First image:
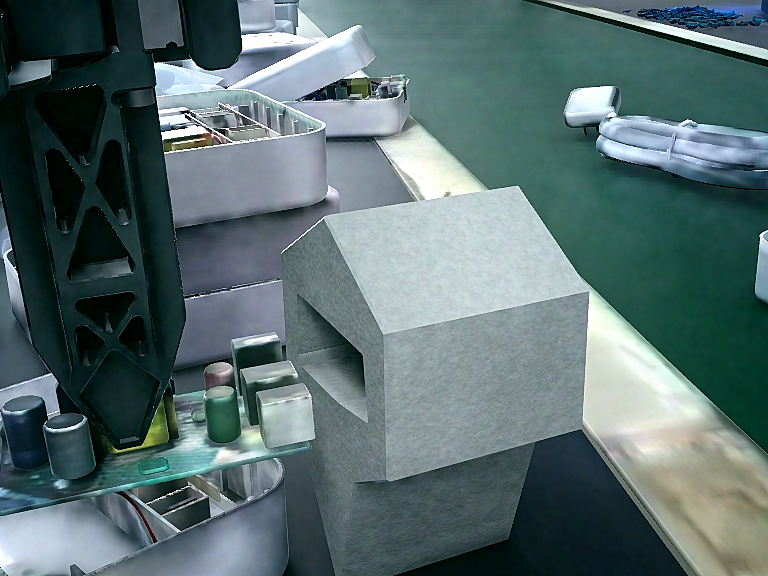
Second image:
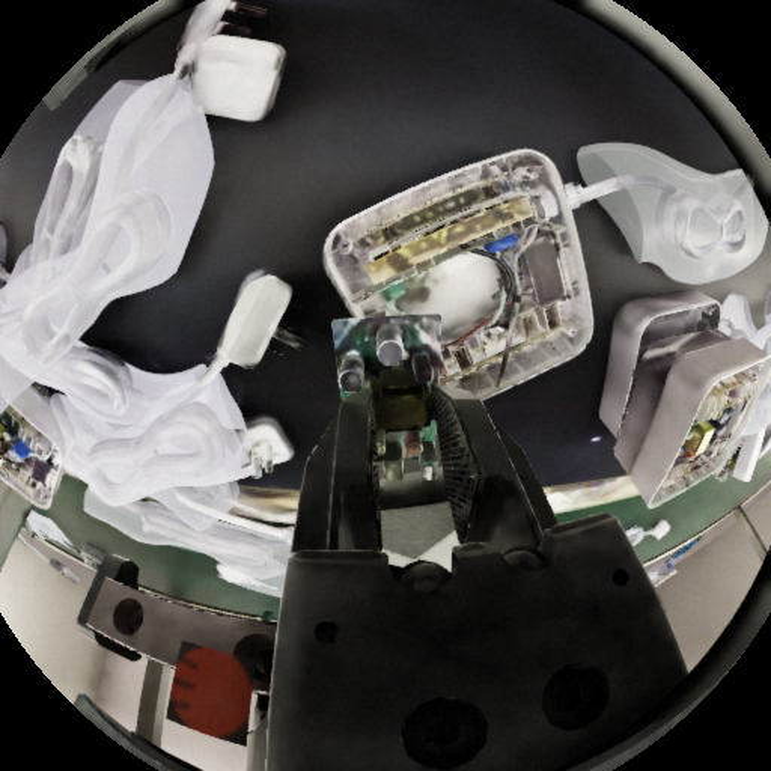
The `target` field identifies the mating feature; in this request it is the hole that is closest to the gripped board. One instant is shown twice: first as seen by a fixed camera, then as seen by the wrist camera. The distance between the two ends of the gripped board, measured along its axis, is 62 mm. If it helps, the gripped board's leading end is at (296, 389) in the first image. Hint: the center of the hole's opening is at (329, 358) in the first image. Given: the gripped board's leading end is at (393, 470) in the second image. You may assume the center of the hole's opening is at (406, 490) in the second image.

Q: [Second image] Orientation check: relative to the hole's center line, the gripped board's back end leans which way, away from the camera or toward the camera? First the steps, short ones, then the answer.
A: Leading end at (393, 470)
50 mm back along its center line: (389, 358)
If it were straight, that would be at (364, 365)
The difference has a component of 2.2 px away from the camera
At about 1.53 px/mm, that's 2.2 / 1.53 = 1.4 mm
Its back end leans asin(1.4 / 50) = 2° that way, so its leading end points toward the camera
=> Away
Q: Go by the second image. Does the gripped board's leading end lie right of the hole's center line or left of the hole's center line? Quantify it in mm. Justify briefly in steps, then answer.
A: Leading end at (393, 470), hole at (406, 490)
Gap along the axis ≈ 9.4 mm
Pushed straight in, it lands at (397, 484)
Its miss has a component of 7.2 px left
Scale that way ≈ 2.37 px/mm
Offset = 7.2 / 2.37 = 3.0 mm
=> Left, 3.0 mm
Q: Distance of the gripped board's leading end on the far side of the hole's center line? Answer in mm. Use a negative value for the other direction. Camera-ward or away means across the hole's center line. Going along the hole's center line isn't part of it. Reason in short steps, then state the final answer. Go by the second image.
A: The second image: leading end at (393, 470), hole at (406, 490)
The first image: leading end at (296, 389), hole at (329, 358)
Let g be the gap along the axis, d the offset away from the second image's camera, and s the offset to the right in the second image
s ≈ -3.1 mm
In the second image it looks 9.1 mm out along the axis: 0.6 g + 0.8 d + 0.02 s = 9.1
In the first image it looks 8.3 mm out along the axis: 0.94 g + 0.11 d + 0.33 s = 8.3
Solving: g = 9.4 mm, d = 4.4 mm
=> 4.4
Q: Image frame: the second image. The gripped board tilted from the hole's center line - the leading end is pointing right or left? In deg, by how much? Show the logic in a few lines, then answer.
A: Leading end at (393, 470)
50 mm back along its center line: (389, 358)
If it were straight, that would be at (364, 365)
The difference has a component of 25.8 px right
At about 3.22 px/mm, that's 25.8 / 3.22 = 8.0 mm
Its back end leans asin(8.0 / 50) = 9° that way, so its leading end points left
=> Left, 9°
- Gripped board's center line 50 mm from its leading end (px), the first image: (58, 435)
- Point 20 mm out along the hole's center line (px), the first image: (243, 376)
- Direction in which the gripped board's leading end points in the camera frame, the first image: [0.95, -0.16, 0.25]
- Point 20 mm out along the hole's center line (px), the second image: (398, 459)
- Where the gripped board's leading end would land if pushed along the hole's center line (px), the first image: (336, 380)
